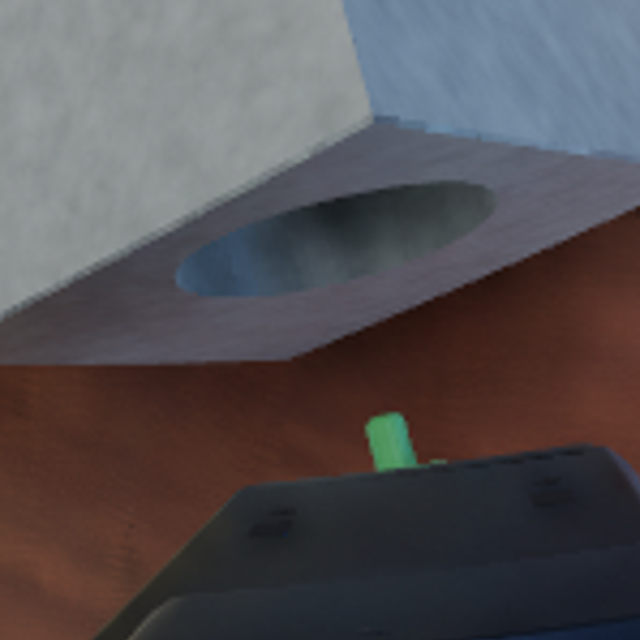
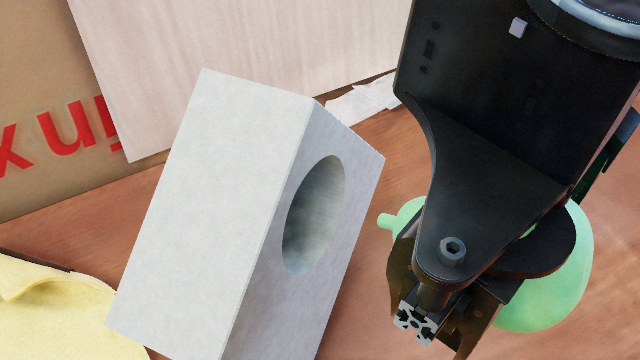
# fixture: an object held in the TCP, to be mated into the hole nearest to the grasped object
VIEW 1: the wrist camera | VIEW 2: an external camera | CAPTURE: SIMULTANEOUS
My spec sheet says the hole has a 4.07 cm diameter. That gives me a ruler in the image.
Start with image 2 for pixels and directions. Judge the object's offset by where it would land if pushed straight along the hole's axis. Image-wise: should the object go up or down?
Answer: Down
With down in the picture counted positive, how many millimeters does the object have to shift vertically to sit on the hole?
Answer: 6 mm
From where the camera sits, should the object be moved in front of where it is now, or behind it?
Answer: behind
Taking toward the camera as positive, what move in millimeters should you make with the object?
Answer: -7 mm
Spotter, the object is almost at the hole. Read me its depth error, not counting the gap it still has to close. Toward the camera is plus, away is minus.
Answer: +7 mm
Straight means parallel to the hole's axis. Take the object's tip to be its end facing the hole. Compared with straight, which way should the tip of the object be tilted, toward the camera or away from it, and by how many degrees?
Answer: Toward the camera, 5°
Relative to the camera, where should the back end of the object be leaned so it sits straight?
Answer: Away from the camera
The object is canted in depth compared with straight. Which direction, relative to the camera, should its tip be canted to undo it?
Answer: Toward the camera
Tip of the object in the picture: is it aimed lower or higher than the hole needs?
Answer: lower
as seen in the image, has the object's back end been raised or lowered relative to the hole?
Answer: it's been raised.
